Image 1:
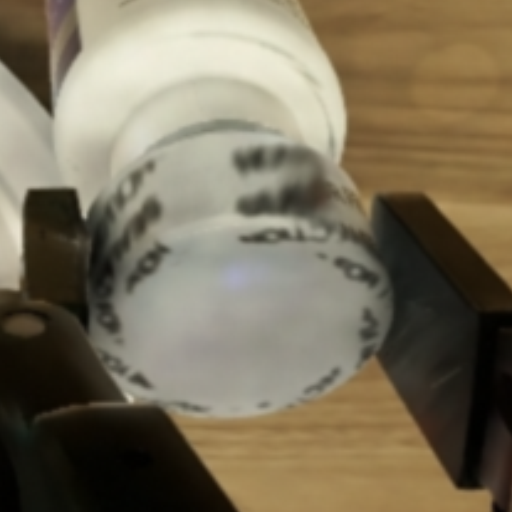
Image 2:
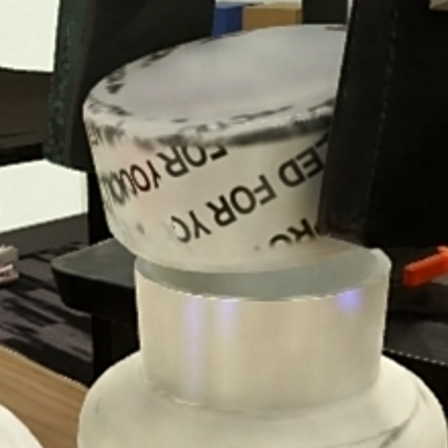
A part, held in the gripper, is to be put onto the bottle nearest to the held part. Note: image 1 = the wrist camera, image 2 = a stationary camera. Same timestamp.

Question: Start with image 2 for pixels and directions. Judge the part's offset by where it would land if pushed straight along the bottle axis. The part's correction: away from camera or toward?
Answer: Toward the camera.
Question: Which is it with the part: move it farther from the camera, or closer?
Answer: Move it closer to the camera, 2.2 mm.
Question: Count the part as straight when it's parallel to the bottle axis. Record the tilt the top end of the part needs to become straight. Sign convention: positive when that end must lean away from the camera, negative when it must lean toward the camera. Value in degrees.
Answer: 9°
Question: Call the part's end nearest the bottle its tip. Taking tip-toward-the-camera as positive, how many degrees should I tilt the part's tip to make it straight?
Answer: 9 degrees
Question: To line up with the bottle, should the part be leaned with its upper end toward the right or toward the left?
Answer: Its upper end should be leaned toward the right.
